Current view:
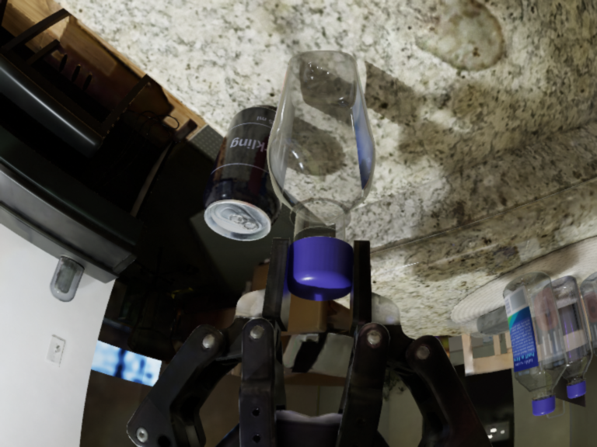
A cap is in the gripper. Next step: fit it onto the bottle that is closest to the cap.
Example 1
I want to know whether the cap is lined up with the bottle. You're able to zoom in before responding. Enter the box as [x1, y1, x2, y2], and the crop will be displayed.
[270, 210, 400, 340]
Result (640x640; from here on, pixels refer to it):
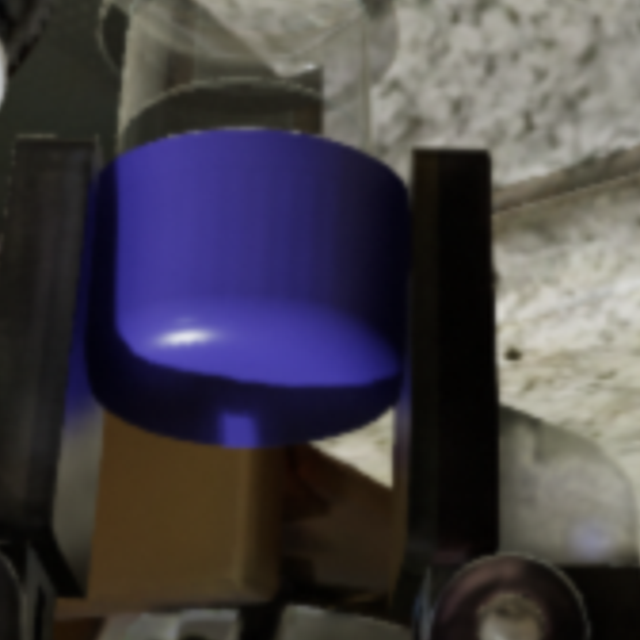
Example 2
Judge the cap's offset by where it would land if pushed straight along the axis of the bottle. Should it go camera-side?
No.
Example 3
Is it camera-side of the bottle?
Yes.
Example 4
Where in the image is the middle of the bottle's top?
[244, 157]
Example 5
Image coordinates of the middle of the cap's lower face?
[249, 208]
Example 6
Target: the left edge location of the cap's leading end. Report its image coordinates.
[87, 203]
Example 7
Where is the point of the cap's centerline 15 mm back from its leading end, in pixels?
[245, 355]
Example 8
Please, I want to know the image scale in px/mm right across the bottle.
10.1
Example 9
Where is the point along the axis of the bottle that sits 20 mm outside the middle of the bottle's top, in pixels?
[237, 344]
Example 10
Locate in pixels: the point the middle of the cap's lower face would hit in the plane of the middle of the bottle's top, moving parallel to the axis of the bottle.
[251, 148]
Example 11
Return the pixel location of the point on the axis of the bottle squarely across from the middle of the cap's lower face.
[242, 216]
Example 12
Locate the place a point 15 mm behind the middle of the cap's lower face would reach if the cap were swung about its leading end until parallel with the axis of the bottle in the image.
[243, 354]
